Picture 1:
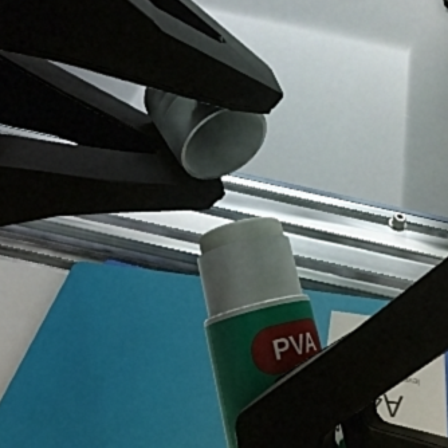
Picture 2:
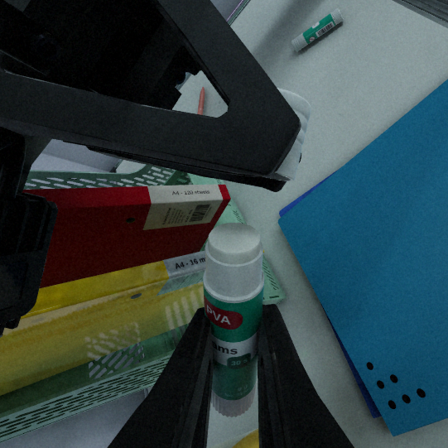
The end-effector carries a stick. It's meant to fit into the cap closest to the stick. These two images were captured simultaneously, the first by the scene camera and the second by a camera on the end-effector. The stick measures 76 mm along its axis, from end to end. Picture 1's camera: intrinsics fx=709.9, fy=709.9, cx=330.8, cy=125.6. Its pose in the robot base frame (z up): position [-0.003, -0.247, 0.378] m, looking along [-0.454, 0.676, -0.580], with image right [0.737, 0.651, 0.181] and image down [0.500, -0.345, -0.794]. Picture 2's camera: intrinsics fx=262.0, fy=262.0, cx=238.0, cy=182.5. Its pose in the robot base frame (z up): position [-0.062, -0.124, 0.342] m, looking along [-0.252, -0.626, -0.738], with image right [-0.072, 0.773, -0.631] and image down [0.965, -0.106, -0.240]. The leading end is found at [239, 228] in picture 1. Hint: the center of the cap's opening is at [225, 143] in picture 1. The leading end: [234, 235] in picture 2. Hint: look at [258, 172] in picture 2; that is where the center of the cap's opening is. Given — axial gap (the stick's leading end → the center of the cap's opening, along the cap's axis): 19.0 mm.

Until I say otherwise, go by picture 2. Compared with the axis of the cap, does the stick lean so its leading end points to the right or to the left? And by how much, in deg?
left, 10°
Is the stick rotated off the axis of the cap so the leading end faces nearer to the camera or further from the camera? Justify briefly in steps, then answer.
If it were straight, the stick would be seen about 98° from end-on
It's seen about 125° from end-on
Its rear end leans 125 - 98 = 27° further from the camera, so its leading end points nearer to the camera
Answer: nearer
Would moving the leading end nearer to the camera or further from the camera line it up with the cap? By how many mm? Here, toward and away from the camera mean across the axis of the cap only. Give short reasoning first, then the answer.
Picture 2: leading end at [234, 235], cap at [258, 172]
Picture 1: leading end at [239, 228], cap at [225, 143]
Let g be the gap along the axis, d the offset away from picture 2's camera, and s the offset to the right in picture 2
s ≈ -2.2 mm
In picture 2 it looks 19.6 mm out along the axis: 0.99 g + 0.11 d = 19.6
In picture 1 it looks -7.2 mm across the axis (right is positive): -0.95 d + 0.32 s = -7.2
Solving: g = 19.0 mm, d = 6.8 mm
Answer: nearer, 6.8 mm
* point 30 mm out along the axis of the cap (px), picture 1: [299, 246]
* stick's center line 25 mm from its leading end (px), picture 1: [268, 364]
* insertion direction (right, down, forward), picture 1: [-0.54, -0.61, 0.59]
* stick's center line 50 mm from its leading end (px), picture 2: [232, 348]
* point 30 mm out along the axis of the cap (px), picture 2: [231, 281]
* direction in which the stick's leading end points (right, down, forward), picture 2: [0.02, -0.92, -0.40]
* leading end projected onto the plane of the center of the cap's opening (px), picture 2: [250, 172]
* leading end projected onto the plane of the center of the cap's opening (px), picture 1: [196, 164]
